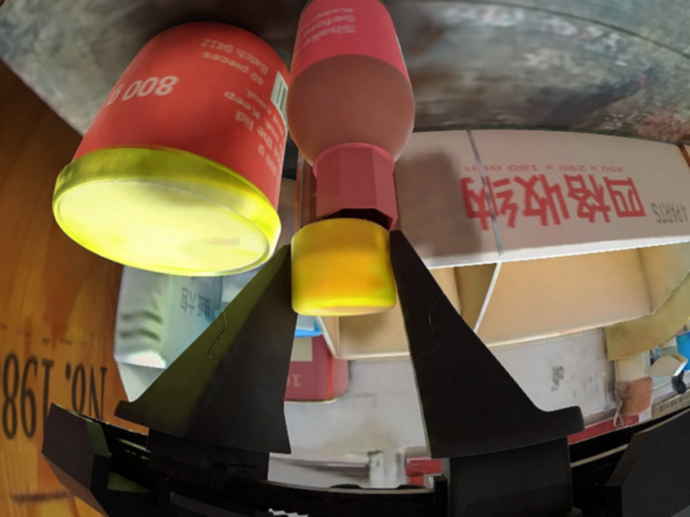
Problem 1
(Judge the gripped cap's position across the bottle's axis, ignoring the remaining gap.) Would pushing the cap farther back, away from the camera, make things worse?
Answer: Yes

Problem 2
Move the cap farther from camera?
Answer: No

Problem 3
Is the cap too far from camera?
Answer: Yes

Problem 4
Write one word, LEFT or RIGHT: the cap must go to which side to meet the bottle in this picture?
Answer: RIGHT

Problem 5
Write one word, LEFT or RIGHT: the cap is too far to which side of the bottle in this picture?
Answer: LEFT

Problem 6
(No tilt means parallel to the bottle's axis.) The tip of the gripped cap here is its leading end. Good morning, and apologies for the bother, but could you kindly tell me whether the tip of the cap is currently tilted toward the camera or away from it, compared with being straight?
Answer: Toward
